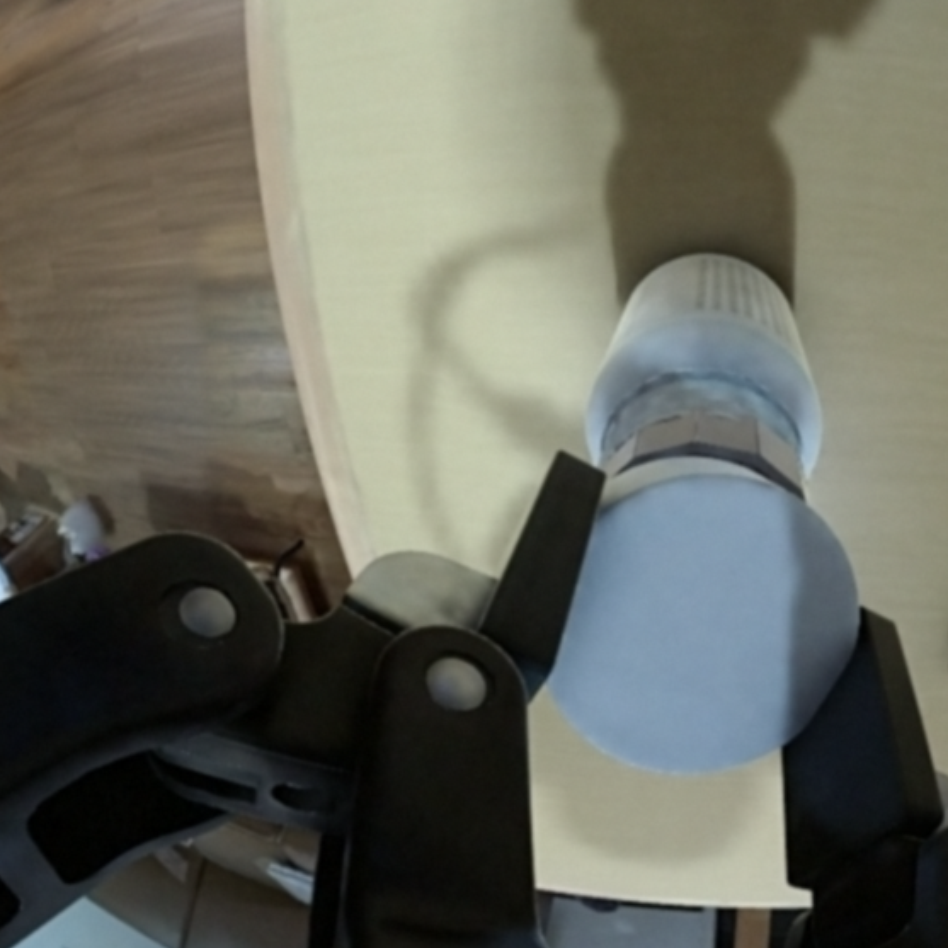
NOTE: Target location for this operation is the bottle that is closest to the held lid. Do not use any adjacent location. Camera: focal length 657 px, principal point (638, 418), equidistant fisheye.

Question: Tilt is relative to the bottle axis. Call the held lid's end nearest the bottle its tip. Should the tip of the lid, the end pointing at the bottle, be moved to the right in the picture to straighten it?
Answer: Yes
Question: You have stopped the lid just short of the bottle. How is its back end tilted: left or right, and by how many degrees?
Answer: Right, 11°
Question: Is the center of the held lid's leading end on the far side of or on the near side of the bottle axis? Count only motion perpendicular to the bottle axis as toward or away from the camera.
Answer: Far side
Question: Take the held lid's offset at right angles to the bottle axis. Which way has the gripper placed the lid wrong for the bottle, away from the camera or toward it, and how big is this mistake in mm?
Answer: Away from the camera, 2 mm.
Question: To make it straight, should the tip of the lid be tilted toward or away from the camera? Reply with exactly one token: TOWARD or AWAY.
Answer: TOWARD
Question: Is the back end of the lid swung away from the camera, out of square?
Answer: No
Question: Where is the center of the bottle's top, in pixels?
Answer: (700, 541)
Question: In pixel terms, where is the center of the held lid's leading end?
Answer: (685, 598)
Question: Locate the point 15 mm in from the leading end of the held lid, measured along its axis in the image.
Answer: (703, 633)
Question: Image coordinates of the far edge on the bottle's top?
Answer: (694, 622)
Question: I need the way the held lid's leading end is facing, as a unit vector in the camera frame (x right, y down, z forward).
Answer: [-0.09, -0.06, 0.99]
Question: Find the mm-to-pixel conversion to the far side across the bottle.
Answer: 4.7
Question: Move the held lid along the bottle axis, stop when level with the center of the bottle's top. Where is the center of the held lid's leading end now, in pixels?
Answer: (689, 552)
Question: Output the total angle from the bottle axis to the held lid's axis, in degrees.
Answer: 27 deg
